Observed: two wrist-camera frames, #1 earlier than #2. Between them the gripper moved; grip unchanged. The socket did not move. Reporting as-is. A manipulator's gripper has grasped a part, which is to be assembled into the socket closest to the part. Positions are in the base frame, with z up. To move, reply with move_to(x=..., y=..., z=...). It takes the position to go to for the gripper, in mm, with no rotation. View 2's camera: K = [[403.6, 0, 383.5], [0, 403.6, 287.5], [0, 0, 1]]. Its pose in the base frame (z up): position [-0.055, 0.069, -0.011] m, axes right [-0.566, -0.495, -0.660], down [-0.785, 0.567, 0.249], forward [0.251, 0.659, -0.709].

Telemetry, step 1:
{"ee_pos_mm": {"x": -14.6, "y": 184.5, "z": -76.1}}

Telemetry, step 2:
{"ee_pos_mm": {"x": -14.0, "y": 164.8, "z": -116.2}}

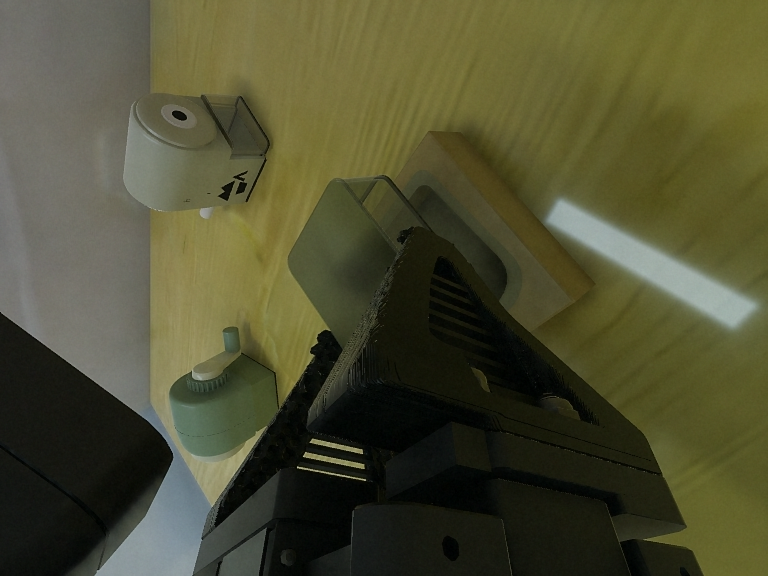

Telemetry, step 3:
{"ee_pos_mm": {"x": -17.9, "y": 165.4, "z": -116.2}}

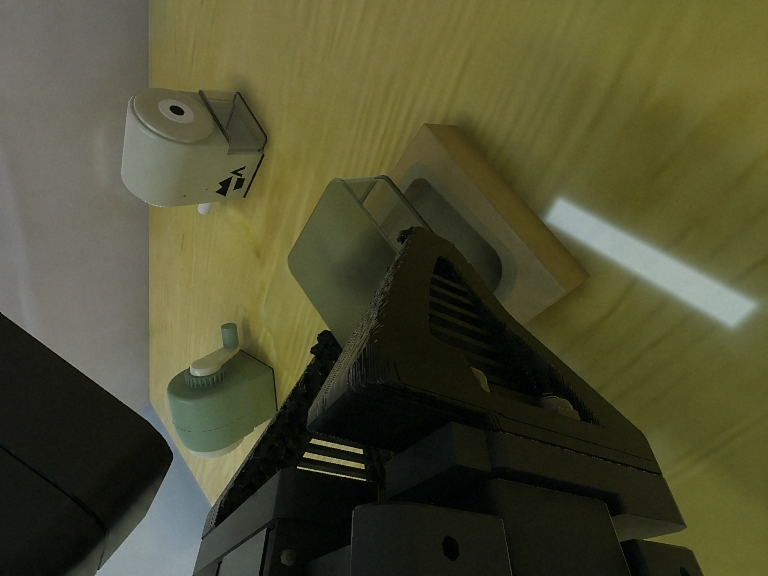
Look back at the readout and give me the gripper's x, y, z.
{"x": -17.9, "y": 165.4, "z": -116.2}

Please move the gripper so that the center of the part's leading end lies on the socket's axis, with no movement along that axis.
move_to(x=-15.1, y=172.6, z=-116.2)

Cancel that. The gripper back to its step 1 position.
move_to(x=-14.6, y=184.5, z=-76.1)
